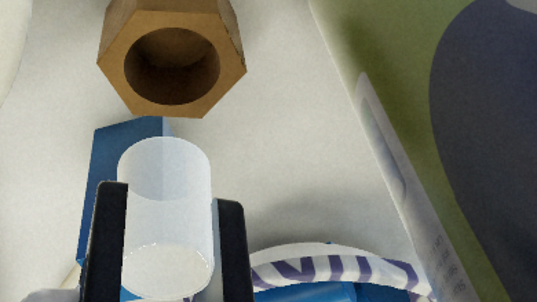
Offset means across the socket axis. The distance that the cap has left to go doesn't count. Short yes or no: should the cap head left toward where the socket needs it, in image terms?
No
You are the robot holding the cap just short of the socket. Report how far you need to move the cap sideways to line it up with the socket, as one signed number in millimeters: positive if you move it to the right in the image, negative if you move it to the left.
+2.4 mm
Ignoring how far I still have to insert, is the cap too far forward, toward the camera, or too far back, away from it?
It's too far back.
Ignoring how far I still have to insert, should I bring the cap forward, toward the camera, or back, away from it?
I should bring it forward.
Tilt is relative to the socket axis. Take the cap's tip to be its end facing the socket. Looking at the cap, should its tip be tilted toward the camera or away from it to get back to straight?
toward
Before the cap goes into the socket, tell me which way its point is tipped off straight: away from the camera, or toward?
Away
